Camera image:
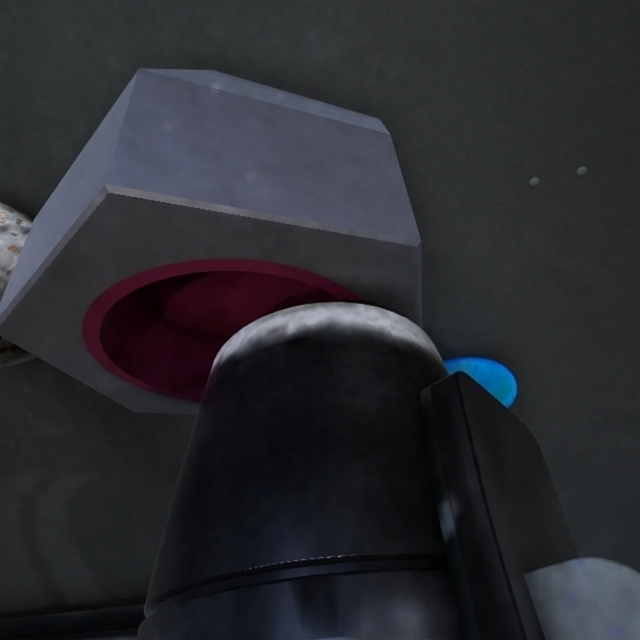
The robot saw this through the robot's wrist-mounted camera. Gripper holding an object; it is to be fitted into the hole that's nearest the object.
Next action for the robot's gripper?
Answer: Tilt the object's back end 2.3° right and 10.3° away from the camera, pivoting on its leading end. Move the object 19.5 mm left. Then slide it straight in.
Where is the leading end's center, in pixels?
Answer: (326, 379)
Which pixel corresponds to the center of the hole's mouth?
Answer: (238, 351)
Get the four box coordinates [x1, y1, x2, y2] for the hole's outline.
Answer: [100, 271, 362, 399]
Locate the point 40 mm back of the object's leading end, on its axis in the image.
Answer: (341, 587)
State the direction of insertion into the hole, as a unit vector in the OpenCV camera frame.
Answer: [-0.08, -0.84, 0.54]
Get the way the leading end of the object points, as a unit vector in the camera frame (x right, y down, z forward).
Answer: [-0.05, -0.73, 0.68]
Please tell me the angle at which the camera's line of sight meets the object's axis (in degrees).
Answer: 55.2°
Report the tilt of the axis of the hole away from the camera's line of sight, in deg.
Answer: 61.2°
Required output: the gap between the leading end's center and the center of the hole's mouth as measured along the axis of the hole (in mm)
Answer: 8.1 mm
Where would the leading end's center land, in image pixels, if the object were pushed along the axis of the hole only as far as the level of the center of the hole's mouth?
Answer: (323, 348)
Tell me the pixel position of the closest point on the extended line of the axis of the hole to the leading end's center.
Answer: (237, 383)
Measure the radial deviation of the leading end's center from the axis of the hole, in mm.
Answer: 19.5 mm
